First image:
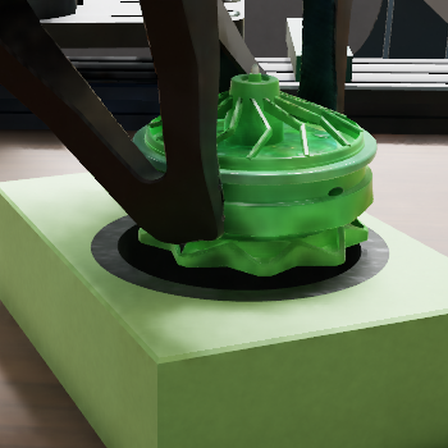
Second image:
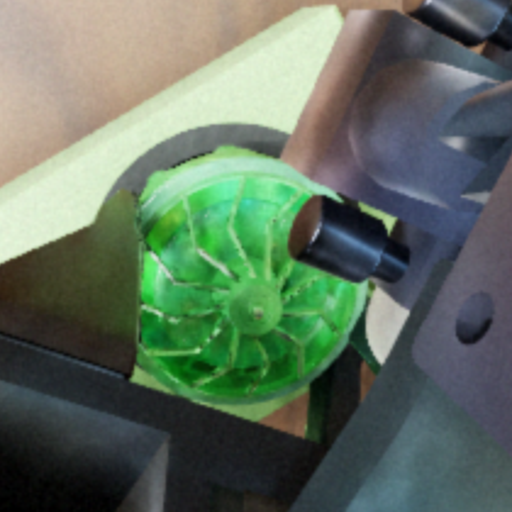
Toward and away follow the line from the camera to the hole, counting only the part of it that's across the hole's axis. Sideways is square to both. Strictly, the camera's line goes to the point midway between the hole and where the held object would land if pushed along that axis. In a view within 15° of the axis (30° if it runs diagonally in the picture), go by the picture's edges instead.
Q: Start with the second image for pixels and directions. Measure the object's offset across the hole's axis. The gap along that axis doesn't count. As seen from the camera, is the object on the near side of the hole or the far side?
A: near
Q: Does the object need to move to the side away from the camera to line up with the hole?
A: Yes
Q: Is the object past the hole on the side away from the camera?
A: No
